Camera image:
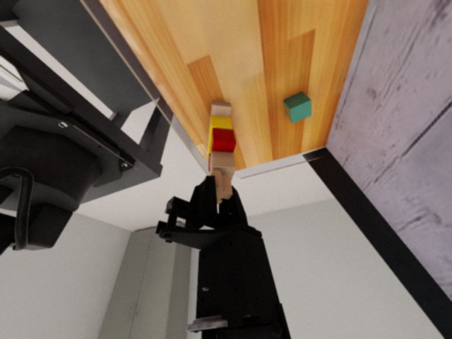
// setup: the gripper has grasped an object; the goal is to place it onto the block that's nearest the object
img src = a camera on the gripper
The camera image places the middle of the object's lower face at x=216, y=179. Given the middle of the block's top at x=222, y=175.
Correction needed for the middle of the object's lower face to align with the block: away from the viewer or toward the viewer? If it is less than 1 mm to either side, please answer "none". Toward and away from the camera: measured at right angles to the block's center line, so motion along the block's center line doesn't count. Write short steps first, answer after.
Leading end at x=216, y=179, block at x=222, y=175
Gap along the axis ≈ 7.9 mm
Pushed straight on, it lands at x=216, y=174
Its miss has a component of 1.3 px toward the viewer
Scale that way ≈ 0.48 px/mm
Offset = 1.3 / 0.48 = 2.7 mm
Final answer: Away

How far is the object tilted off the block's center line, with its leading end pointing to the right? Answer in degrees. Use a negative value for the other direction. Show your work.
Leading end at x=216, y=179
20 mm back along its center line: x=216, y=192
If it were straight, that would be at x=217, y=193
The difference has a component of 0.3 px to the left
At about 0.88 px/mm, that's 0.3 / 0.88 = 0.3 mm
Its back end leans asin(0.3 / 20) = 1° that way, so its leading end points to the right
Final answer: 1

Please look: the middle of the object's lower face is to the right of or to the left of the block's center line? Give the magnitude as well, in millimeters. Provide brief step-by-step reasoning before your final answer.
Leading end at x=216, y=179, block at x=222, y=175
Gap along the axis ≈ 7.9 mm
Pushed straight on, it lands at x=216, y=174
Its miss has a component of 6.4 px to the left
Scale that way ≈ 0.79 px/mm
Offset = 6.4 / 0.79 = 8.1 mm
Final answer: 8.1 mm left

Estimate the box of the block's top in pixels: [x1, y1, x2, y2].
[210, 167, 236, 181]

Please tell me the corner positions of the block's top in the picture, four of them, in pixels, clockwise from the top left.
x=212, y=167, x=236, y=168, x=231, y=181, x=210, y=181

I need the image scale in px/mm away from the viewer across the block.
0.5

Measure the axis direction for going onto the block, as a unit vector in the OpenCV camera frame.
[-0.09, -0.77, 0.64]

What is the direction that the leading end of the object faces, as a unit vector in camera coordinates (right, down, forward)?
[-0.07, -0.69, 0.72]
